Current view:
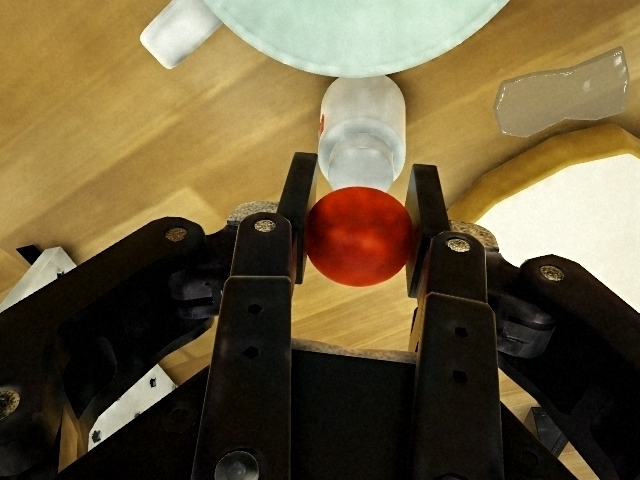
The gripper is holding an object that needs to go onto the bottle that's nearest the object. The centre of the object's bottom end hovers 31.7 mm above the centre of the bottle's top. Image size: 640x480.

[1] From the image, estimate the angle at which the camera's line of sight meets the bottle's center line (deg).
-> 32.8°
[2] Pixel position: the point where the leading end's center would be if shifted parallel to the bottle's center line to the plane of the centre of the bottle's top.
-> (360, 170)
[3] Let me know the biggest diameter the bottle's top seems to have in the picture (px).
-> 67 px
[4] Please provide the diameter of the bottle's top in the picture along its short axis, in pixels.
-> 56 px
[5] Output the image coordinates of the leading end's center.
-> (358, 231)
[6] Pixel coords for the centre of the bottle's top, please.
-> (360, 177)
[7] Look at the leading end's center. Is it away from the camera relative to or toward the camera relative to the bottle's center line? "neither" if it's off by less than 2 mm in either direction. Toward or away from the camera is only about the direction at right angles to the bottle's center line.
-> toward
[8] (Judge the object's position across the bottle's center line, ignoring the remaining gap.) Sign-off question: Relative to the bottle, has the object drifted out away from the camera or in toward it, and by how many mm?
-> In toward the camera, 3 mm
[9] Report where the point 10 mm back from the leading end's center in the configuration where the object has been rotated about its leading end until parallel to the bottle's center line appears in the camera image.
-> (357, 255)
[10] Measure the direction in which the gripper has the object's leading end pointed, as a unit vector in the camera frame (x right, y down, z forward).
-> [0.10, -0.61, 0.79]
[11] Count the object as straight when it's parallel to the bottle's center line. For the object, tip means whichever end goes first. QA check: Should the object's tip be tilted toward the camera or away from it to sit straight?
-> The tip should be tilted 2.7° toward the camera.
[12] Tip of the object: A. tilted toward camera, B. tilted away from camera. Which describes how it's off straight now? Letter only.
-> B
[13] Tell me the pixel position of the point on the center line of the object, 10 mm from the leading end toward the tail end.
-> (357, 254)
